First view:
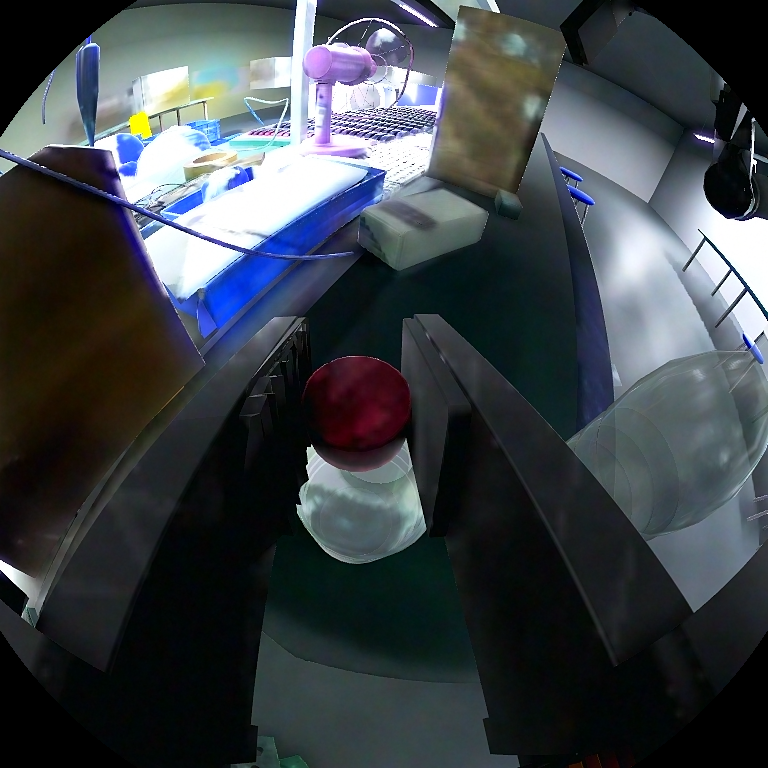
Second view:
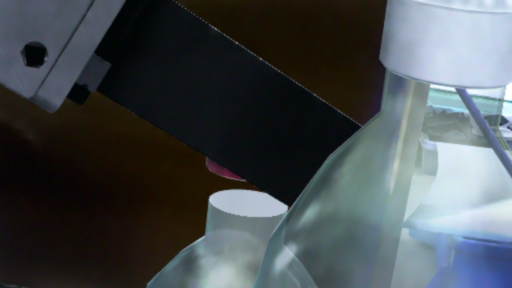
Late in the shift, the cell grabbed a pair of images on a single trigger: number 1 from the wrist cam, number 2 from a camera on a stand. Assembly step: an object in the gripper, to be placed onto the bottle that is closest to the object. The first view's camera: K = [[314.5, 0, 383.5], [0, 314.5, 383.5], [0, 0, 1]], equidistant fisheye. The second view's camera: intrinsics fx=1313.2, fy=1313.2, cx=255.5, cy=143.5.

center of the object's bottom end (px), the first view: (357, 426)
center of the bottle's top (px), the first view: (378, 445)
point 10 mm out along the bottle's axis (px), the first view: (382, 429)
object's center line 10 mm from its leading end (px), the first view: (356, 406)
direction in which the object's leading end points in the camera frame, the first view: [-0.05, 0.57, 0.82]
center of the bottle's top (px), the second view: (248, 202)
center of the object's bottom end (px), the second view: (250, 171)
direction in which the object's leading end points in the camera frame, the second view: [-0.10, 0.97, 0.22]
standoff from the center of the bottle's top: 0.0071 m
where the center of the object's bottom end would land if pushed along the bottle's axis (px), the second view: (247, 195)
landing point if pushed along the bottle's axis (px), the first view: (356, 437)
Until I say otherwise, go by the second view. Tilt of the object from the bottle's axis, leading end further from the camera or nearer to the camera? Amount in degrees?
4° nearer
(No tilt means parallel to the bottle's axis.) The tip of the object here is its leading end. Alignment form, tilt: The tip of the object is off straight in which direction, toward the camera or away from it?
The tip is off straight by 4° toward the camera.
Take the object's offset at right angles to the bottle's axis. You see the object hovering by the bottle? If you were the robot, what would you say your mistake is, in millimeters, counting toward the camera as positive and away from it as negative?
-6.3 mm
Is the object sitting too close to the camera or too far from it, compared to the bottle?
Too far
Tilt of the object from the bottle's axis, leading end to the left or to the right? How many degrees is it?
1° right
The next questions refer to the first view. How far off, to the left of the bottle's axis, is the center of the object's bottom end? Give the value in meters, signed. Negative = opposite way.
0.0063
